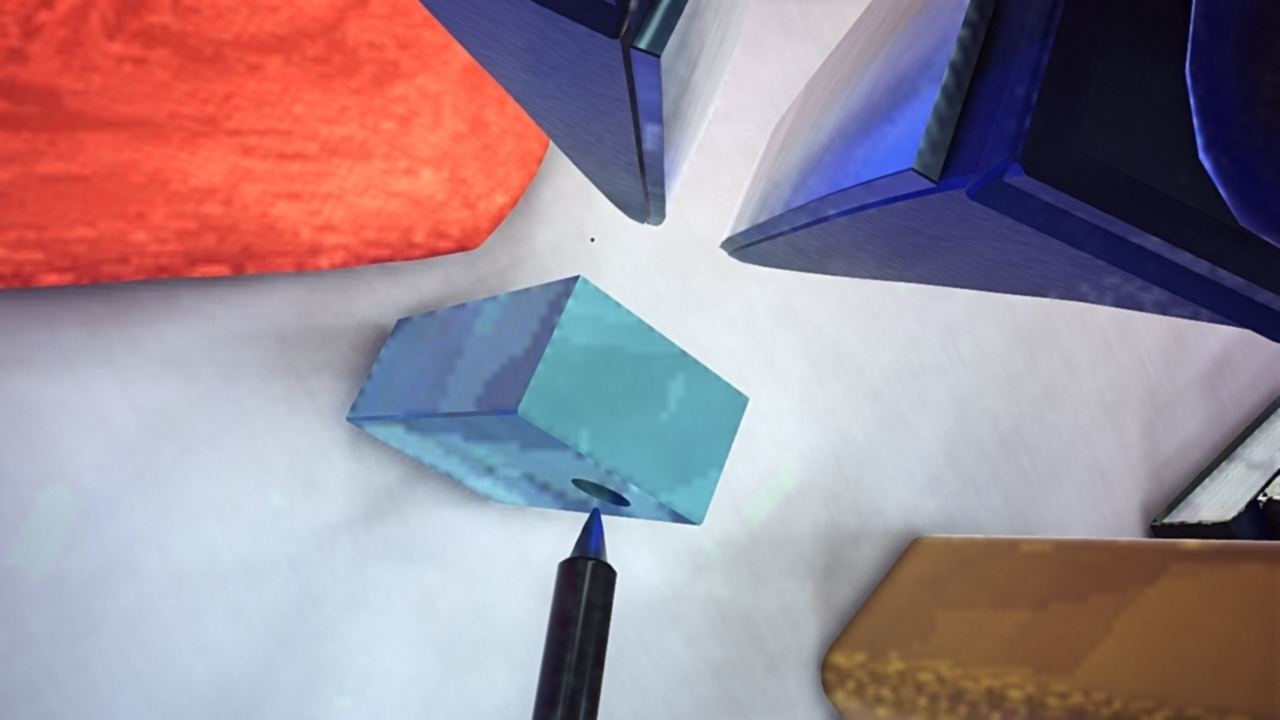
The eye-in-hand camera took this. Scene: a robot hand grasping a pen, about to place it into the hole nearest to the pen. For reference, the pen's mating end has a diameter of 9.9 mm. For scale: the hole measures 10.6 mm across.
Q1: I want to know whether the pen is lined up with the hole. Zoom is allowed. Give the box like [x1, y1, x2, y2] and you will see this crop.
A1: [440, 430, 730, 720]
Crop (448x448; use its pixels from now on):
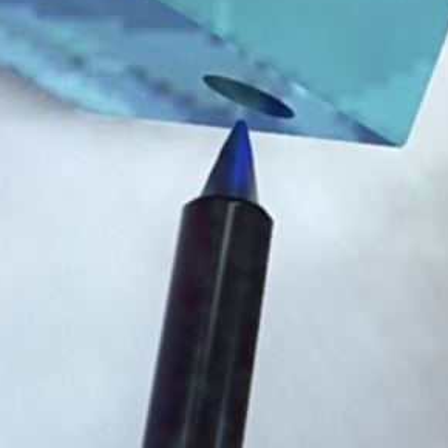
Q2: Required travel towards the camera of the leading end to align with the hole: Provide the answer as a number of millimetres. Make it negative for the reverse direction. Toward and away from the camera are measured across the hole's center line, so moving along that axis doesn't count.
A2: 4.7
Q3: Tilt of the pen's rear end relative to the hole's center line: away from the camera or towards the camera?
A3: towards
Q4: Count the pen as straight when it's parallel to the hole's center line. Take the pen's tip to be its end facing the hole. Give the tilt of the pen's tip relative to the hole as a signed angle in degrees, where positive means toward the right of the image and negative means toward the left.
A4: -13°
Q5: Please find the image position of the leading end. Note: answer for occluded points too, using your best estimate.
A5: (241, 121)
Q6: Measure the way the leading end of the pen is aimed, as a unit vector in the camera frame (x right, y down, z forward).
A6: [0.12, -0.86, 0.49]
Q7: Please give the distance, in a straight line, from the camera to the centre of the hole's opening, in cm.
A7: 16.2 cm
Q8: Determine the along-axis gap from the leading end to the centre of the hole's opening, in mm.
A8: 1.8 mm
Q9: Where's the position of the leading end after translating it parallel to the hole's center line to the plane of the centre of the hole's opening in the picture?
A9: (247, 106)
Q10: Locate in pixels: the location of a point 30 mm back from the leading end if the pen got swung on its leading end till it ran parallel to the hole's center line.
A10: (129, 389)
